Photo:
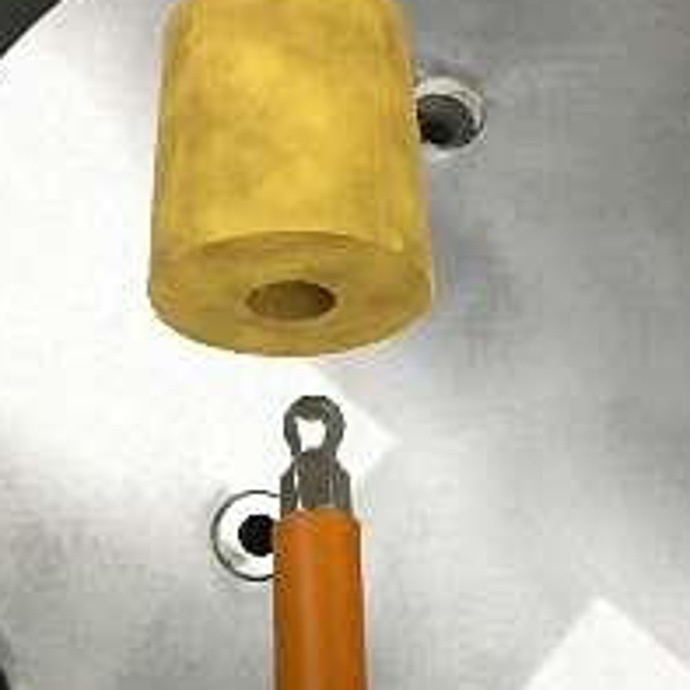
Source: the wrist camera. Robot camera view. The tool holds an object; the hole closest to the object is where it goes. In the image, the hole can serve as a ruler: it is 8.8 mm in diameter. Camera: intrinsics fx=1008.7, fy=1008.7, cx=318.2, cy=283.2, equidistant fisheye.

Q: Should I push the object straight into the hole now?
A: No. Swing the object's back end 4.9 deg further from the camera, pivoting on its leading end. Shift the object 1.9 mm to the left. Then slide it straight in.
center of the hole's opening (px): (290, 302)
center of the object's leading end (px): (313, 402)
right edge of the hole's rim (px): (336, 300)
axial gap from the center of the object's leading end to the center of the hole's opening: 10.3 mm
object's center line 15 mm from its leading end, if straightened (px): (318, 561)
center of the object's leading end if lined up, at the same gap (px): (292, 401)
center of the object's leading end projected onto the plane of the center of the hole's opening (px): (310, 303)
